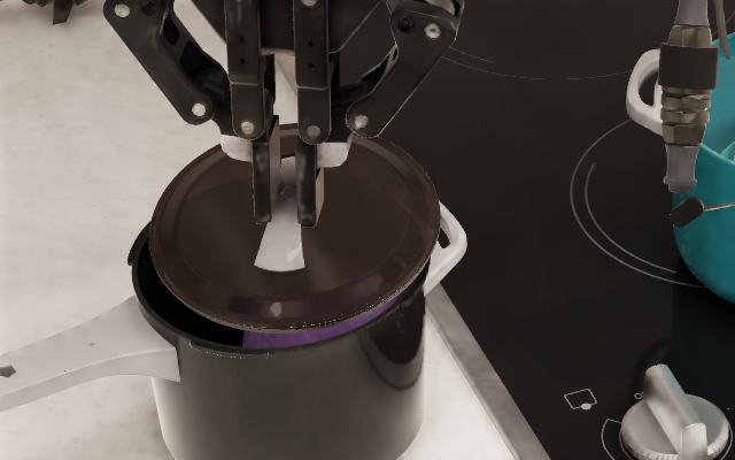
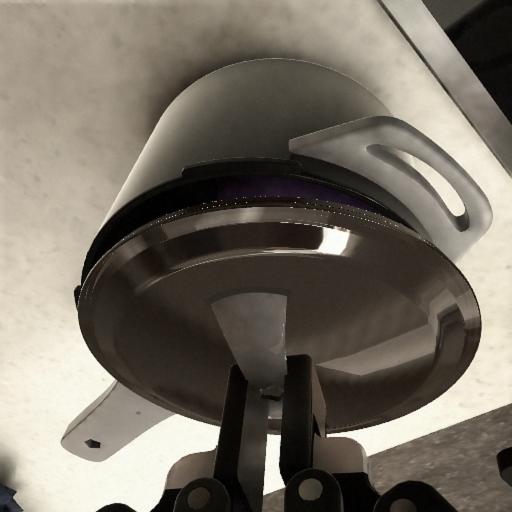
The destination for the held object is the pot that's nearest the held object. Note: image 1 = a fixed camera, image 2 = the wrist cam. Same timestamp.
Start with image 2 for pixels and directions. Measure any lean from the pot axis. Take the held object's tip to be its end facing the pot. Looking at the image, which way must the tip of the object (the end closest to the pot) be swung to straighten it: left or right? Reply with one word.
right

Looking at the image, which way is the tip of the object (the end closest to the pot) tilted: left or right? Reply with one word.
left

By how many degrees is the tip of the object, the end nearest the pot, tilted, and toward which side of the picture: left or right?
2° to the left

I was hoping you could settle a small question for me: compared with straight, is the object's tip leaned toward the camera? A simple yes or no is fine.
Yes

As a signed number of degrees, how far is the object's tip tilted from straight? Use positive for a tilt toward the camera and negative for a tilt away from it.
+7°

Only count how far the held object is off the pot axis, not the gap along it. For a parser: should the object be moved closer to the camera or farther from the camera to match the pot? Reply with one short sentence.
It should be moved farther from the camera.

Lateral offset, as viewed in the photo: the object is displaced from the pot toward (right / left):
Right

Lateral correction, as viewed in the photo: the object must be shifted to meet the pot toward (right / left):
Left
